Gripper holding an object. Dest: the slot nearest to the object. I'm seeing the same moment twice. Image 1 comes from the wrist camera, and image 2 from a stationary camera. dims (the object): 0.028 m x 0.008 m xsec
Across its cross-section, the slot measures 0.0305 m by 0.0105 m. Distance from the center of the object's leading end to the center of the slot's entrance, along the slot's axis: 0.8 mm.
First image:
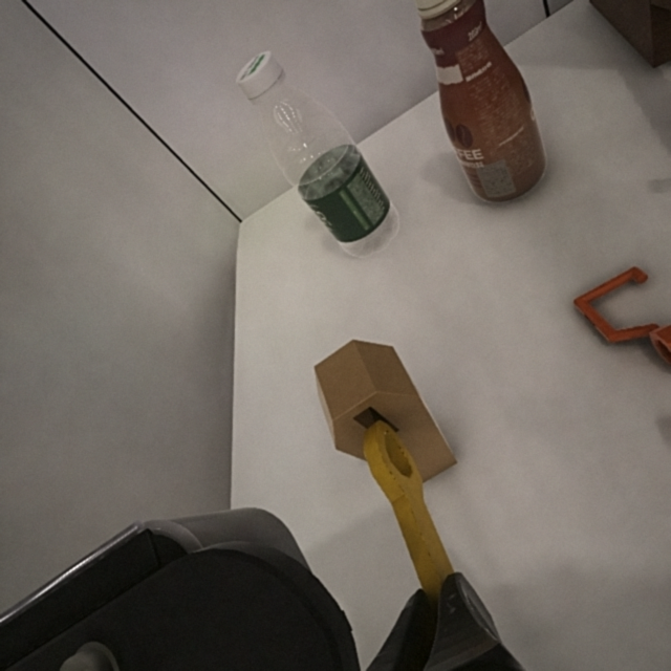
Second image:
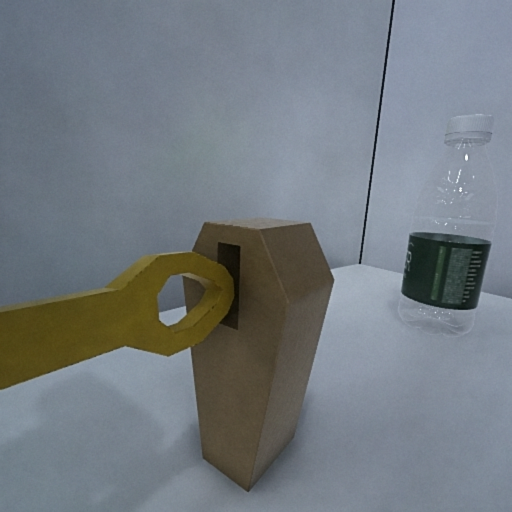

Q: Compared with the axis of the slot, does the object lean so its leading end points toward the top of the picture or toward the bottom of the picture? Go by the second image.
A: down

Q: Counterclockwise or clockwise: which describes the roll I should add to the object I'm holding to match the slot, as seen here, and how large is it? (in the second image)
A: Clockwise, 10°.

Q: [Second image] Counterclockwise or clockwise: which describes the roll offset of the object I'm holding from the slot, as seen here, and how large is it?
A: Counterclockwise, 10°.

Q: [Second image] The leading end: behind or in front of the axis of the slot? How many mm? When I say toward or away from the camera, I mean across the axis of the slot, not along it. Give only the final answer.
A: 0.3 mm behind

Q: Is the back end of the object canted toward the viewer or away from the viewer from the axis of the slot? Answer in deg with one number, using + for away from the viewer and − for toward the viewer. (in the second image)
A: -1
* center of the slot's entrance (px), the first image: (377, 424)
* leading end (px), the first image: (377, 426)
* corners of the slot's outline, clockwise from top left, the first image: (352, 418), (370, 406), (399, 430), (382, 440)
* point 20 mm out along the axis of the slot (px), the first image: (391, 459)
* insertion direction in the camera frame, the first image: [-0.27, -0.66, 0.70]
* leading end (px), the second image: (225, 287)
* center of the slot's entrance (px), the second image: (227, 286)
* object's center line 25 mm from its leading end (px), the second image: (167, 302)
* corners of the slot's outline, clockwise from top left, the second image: (217, 241), (240, 245), (238, 330), (216, 322)
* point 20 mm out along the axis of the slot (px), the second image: (183, 300)
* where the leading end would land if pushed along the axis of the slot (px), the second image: (227, 286)
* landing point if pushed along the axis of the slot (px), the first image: (376, 424)
